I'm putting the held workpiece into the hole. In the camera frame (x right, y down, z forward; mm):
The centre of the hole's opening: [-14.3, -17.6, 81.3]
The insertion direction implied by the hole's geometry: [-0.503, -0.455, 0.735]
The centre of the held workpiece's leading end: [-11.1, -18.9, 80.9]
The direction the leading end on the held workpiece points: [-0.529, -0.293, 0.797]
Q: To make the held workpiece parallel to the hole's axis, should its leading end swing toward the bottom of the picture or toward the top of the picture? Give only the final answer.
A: up

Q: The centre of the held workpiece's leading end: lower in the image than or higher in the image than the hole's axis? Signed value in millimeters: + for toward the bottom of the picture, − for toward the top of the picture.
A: -1

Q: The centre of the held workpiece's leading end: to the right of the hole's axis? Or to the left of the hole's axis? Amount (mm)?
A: 3 mm right

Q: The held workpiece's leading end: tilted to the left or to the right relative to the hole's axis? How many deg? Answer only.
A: 2.2° left
